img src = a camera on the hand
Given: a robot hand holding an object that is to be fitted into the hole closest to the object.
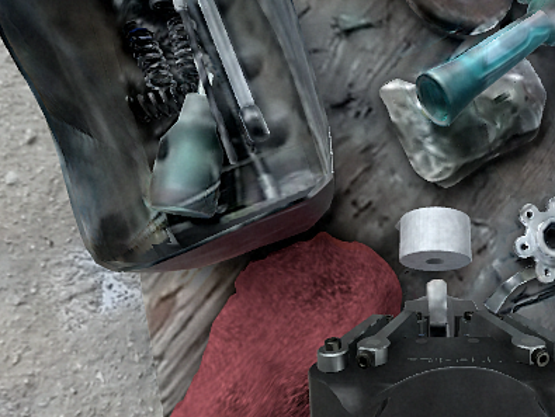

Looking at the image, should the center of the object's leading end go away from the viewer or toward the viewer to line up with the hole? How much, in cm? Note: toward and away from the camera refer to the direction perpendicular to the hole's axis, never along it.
Unclear from this view: probably between 0.30 cm toward and 1.10 cm away. I'd look again from closer, or from another side.
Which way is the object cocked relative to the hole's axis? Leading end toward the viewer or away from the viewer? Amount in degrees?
5 degrees away
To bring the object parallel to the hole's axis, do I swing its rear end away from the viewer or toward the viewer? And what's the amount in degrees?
5 degrees away
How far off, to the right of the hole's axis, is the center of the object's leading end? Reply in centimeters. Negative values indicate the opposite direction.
0.07
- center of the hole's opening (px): (435, 261)
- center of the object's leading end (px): (436, 281)
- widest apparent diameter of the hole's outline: 20 px
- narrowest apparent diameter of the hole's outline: 6 px
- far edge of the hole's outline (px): (435, 264)
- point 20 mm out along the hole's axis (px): (435, 291)
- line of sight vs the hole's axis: 73 degrees
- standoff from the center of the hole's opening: 1.45 cm
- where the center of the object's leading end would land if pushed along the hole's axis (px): (436, 260)
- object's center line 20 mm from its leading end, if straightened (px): (436, 313)
